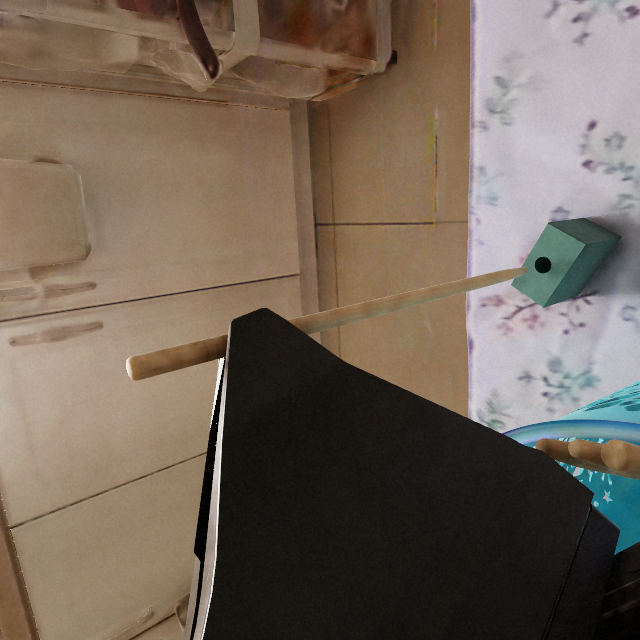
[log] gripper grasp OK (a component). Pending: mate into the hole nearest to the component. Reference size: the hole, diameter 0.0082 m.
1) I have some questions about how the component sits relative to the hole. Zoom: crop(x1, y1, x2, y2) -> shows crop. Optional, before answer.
crop(470, 230, 570, 330)
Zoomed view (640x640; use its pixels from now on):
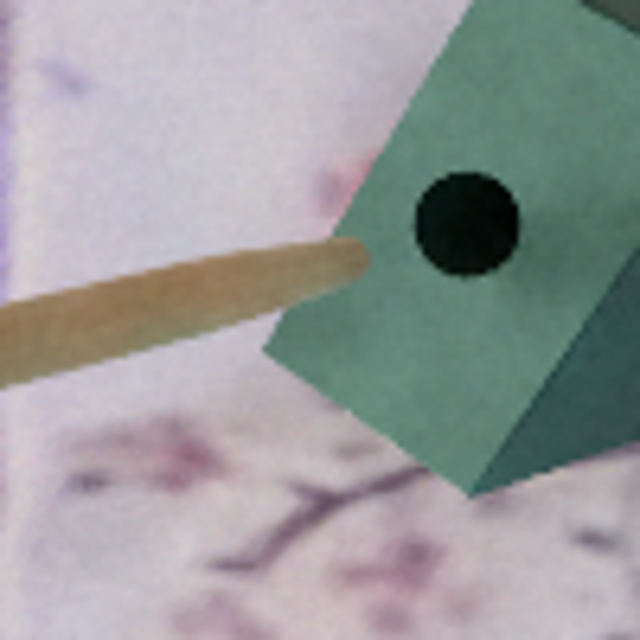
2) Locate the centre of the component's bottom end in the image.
[351, 258]
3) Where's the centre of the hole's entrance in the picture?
[466, 225]
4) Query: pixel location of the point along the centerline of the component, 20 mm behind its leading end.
[225, 290]
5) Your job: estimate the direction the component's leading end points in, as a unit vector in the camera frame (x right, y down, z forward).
[0.75, -0.19, 0.63]
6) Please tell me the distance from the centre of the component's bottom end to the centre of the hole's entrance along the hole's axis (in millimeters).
6
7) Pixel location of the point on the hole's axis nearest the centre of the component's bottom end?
[427, 234]
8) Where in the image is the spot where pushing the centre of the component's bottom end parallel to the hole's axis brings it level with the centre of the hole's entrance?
[390, 249]
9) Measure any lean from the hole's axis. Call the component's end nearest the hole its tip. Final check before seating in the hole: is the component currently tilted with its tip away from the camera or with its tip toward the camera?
It is tilted with its tip 4° away from the camera.
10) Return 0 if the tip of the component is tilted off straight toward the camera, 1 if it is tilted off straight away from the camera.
1
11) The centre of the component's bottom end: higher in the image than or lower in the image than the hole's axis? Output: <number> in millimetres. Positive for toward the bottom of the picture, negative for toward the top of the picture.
0
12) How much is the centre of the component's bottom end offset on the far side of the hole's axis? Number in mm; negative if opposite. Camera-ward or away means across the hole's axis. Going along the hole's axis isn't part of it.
6
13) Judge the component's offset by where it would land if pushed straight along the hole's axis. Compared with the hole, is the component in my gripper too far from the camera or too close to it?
It's too far from the camera.
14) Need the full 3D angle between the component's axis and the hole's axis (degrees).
4
